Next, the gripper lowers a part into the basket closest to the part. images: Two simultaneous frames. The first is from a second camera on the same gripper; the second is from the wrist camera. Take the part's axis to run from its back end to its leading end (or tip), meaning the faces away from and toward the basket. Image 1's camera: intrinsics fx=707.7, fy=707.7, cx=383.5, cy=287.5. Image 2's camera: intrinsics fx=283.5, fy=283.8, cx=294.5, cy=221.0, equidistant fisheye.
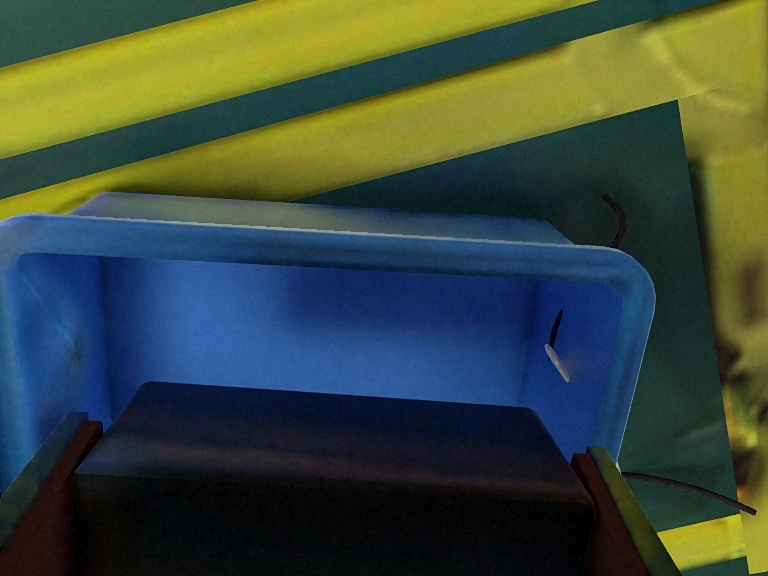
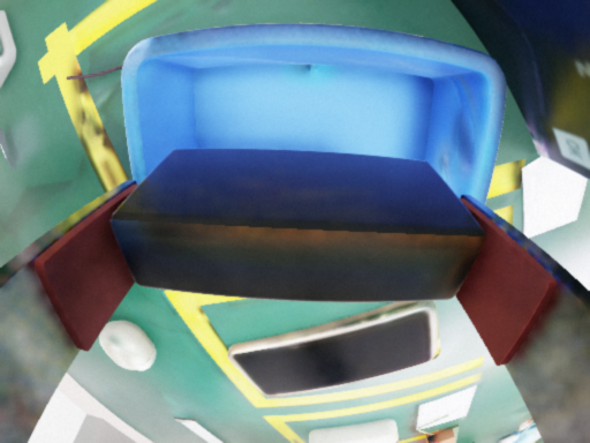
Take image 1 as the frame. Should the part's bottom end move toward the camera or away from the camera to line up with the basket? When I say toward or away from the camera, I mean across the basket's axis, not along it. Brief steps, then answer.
Image 1: leading end at [338, 439], basket at [318, 437]
Image 2: leading end at [299, 180], basket at [313, 166]
Let g be the gap along the axis, d the offset away from image 1's camera, and s the offset to the right in image 1
s ≈ 4.7 mm
In image 1 it looks 0.4 mm out along the axis: 0.56 g + 0.83 d - 0.02 s = 0.4
In image 2 it looks 4.8 mm out along the axis: 0.27 g - 0.96 d - 0.04 s = 4.8
Solving: g = 6.1 mm, d = -3.5 mm
So: Away
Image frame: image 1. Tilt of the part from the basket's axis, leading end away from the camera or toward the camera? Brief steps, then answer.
If it were straight, the part would be seen about 35° from end-on
It's seen about 26° from end-on
Its back end leans 35 - 26 = 9° toward the camera, so its leading end points away from the camera
So: Away
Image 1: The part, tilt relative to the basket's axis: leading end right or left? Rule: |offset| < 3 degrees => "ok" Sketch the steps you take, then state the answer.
Leading end at [338, 439]
30 mm back along its center line: [337, 510]
If it were straight, that would be at [339, 531]
The difference has a component of 3.1 px left
At about 5.35 px/mm, that's 3.1 / 5.35 = 0.6 mm
Its back end leans asin(0.6 / 30) = 1° that way, so its leading end points right
So: ok
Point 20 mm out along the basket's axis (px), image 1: [316, 491]
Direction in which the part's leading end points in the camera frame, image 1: [-0.05, -0.24, 0.97]
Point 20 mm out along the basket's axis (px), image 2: [314, 184]
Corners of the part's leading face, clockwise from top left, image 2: [172, 147], [428, 159], [413, 215], [182, 204]
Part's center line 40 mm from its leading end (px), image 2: [297, 264]
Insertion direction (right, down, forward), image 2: [0.05, -0.45, 0.89]
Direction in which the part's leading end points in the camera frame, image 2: [0.03, -0.58, 0.81]
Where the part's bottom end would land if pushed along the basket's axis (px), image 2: [300, 175]
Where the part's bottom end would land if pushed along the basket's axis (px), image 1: [338, 424]
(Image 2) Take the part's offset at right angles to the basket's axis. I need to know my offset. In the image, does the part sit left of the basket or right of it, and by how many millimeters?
Left of it, 4.5 mm
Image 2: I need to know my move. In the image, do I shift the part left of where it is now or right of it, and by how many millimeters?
Right of it, 4.5 mm
